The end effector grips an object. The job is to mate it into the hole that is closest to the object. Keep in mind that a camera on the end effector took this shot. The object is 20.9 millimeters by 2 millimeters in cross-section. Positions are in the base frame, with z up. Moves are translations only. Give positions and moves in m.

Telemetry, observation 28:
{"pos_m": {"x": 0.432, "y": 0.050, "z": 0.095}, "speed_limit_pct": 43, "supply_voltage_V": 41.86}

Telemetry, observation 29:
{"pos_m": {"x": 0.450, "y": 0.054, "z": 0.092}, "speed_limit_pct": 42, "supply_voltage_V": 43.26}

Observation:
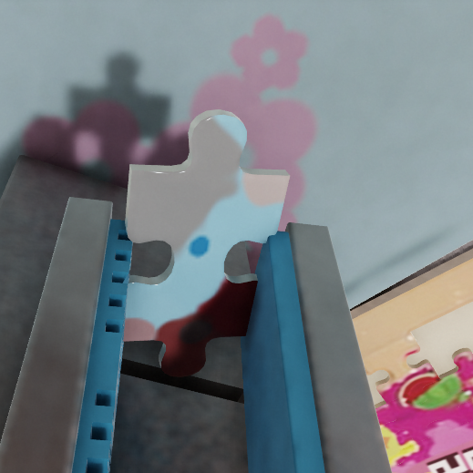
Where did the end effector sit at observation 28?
{"x": 0.432, "y": 0.050, "z": 0.095}
